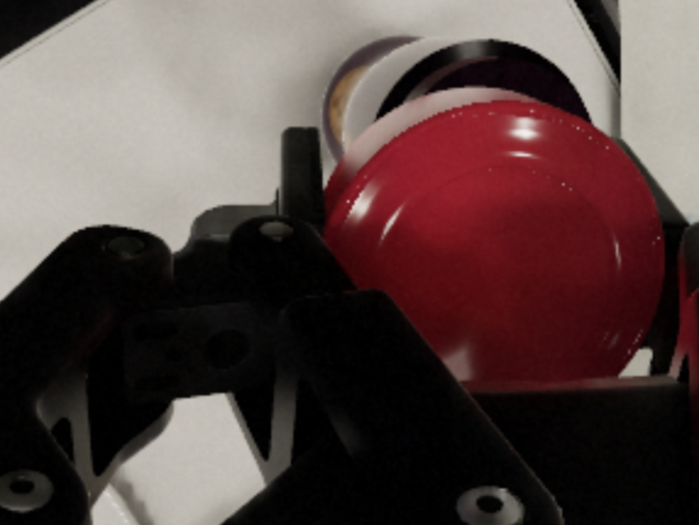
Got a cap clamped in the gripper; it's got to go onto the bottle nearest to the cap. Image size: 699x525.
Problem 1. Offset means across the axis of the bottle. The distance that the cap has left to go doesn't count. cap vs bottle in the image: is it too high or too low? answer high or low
low

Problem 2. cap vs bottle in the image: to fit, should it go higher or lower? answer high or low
high

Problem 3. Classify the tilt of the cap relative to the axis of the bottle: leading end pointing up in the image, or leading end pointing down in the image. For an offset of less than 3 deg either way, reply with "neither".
neither

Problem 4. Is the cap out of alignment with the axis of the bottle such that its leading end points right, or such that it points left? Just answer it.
right

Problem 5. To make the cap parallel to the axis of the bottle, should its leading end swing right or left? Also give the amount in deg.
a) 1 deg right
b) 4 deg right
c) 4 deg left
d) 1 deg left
c
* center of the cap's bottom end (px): (469, 242)
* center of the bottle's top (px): (499, 165)
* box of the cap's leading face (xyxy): [312, 87, 618, 386]
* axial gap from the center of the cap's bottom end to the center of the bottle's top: 0.0353 m
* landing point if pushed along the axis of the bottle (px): (424, 203)
